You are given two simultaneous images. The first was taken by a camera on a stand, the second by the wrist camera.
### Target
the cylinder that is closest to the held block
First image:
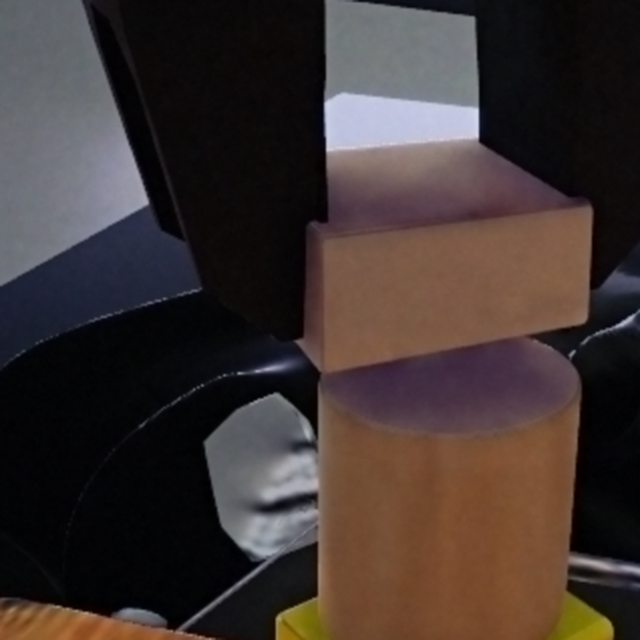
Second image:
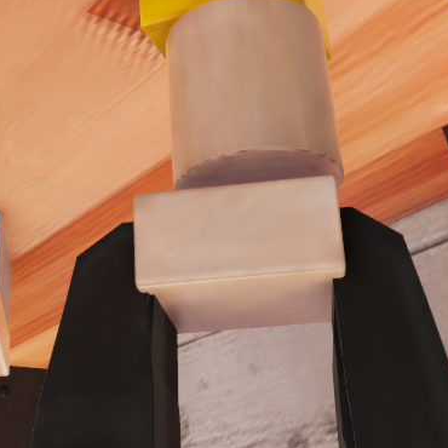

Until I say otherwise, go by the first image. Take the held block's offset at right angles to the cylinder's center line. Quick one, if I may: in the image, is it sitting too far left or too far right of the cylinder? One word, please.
left
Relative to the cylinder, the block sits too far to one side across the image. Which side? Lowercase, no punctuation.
left
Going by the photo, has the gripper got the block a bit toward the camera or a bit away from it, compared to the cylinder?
A bit away from the camera, 3.9 mm.
